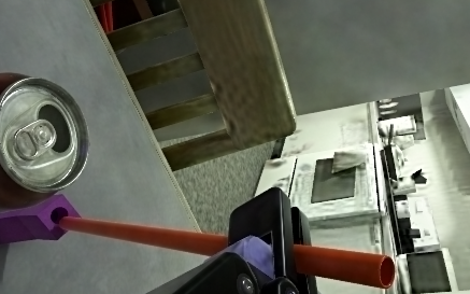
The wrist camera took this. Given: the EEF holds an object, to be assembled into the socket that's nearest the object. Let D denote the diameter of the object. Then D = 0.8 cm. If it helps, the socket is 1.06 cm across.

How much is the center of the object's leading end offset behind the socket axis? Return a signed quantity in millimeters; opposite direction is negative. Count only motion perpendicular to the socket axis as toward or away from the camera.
+2.4
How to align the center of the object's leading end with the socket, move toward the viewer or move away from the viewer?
Toward
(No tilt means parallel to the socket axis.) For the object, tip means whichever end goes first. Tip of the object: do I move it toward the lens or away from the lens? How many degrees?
Toward the lens, 5°
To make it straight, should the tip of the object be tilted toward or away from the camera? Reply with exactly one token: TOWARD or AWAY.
TOWARD
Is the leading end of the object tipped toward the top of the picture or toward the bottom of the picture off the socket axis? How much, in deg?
Up, 3°
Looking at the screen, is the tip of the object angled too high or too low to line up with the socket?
Too high
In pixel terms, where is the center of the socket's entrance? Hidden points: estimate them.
(59, 215)
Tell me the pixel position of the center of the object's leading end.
(65, 222)
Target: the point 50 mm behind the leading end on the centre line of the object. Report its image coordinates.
(97, 227)
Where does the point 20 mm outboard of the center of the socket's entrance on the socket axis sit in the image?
(74, 215)
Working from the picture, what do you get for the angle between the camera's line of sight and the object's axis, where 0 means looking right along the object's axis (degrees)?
19°
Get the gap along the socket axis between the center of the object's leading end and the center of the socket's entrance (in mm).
4.0 mm
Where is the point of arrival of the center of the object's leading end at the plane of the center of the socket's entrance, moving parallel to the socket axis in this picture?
(62, 222)
